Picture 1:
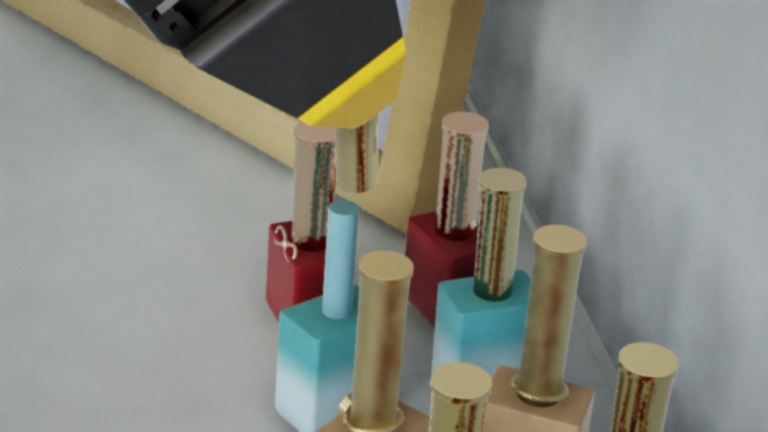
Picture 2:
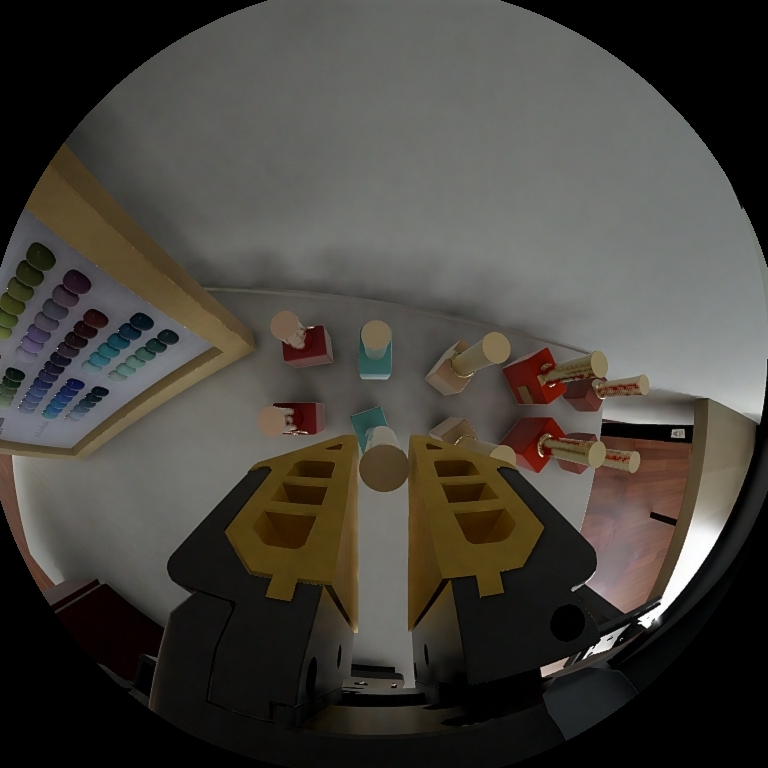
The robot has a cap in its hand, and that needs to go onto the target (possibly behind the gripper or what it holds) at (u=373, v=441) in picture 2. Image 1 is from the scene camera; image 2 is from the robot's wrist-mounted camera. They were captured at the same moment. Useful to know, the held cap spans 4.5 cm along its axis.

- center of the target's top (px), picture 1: (343, 207)
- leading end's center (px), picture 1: (357, 182)
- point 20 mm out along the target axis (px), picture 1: (347, 149)
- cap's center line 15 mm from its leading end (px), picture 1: (356, 138)
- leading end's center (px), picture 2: (382, 439)
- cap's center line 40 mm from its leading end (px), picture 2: (384, 464)
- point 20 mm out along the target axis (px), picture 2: (373, 447)
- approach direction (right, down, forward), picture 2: [-0.04, 0.09, 1.00]
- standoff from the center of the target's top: 10.5 mm
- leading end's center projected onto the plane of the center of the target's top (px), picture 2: (381, 437)
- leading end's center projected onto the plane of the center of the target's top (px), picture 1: (355, 212)
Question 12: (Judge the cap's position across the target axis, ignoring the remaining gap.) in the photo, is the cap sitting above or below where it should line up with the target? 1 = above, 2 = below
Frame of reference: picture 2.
1
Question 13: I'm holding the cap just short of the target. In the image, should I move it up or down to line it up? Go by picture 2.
down
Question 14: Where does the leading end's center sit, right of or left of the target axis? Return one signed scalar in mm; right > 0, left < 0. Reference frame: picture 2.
3.9
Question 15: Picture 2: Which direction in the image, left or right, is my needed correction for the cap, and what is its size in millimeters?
Left, 3.9 mm
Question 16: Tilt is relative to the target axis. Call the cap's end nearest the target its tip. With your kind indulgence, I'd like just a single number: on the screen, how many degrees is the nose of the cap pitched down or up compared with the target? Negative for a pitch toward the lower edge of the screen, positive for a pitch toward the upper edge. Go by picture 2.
+5°
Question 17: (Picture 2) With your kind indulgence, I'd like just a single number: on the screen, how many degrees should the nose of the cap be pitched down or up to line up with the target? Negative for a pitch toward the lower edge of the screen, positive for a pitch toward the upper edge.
-5°
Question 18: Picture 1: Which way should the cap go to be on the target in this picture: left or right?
left
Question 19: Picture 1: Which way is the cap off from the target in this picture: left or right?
right
